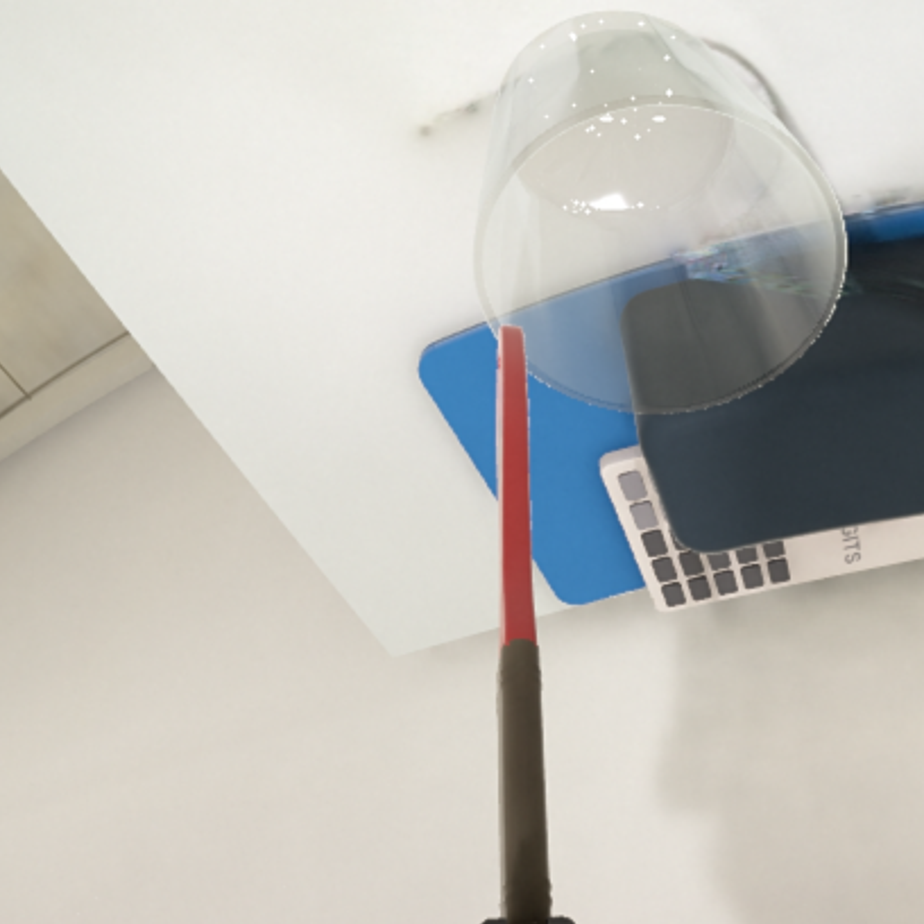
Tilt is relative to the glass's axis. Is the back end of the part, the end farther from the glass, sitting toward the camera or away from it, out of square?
Away from it
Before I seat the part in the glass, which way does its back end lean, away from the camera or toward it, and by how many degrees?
Away from the camera, by 2 degrees.
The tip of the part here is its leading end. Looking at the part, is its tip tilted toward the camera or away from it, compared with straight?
toward
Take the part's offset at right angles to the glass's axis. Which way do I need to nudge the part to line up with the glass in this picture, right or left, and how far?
Right, 35.5 mm
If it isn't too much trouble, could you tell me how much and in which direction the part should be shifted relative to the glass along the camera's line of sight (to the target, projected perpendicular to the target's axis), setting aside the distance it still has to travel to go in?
10.9 mm toward the camera
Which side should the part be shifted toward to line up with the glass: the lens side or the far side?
the lens side
